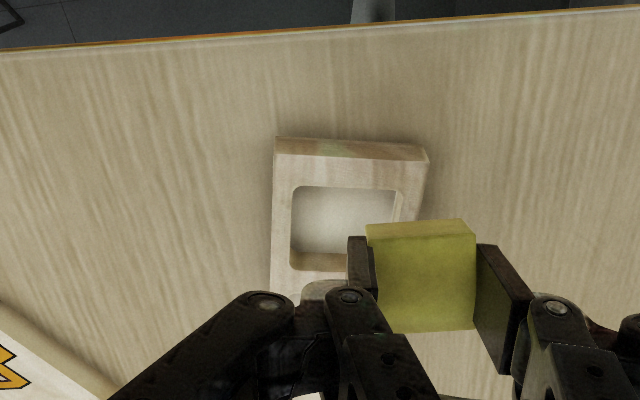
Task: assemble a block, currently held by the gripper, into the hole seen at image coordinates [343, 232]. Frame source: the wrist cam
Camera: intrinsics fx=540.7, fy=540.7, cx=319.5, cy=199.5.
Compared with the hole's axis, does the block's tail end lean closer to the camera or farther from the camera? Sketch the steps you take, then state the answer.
If it were straight, the block would be seen about 41° from end-on
It's seen about 23° from end-on
Its tail end leans 41 - 23 = 18° closer to the camera, so its leading end points farther from the camera
Answer: Closer

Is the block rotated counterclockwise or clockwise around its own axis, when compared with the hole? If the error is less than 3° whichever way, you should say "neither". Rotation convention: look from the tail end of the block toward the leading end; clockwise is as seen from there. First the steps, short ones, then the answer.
Across its leading end, its midline runs from (366, 268) to (463, 262)
Matched to the hole, that would run from (366, 261) to (463, 269)
So it's rolled about 9° counterclockwise
Answer: Counterclockwise

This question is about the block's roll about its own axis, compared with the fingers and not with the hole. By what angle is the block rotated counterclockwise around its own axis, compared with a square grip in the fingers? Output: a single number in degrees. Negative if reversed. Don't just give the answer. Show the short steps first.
Across its leading end, its midline runs from (366, 268) to (463, 262)
Square in the fingers, that would run from (366, 262) to (463, 268)
So it's rolled about 7° counterclockwise
Answer: 7

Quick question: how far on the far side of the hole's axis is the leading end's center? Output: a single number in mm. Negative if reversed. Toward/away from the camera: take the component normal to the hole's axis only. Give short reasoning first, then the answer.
Leading end at (414, 265), hole at (343, 232)
Gap along the axis ≈ 27.6 mm
Pushed straight in, it lands at (401, 217)
Its miss has a component of 3.9 px closer to the camera
Scale that way ≈ 2.19 px/mm
Offset = 3.9 / 2.19 = 1.8 mm
Answer: -1.8

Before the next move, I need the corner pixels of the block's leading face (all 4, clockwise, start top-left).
(364, 223), (462, 216), (464, 305), (369, 311)

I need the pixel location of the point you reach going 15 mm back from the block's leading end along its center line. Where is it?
(422, 283)

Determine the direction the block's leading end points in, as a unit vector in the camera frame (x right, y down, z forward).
[0.02, -0.25, 0.97]

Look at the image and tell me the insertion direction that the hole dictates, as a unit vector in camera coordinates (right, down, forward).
[-0.04, -0.54, 0.84]

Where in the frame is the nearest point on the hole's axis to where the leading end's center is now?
(349, 281)
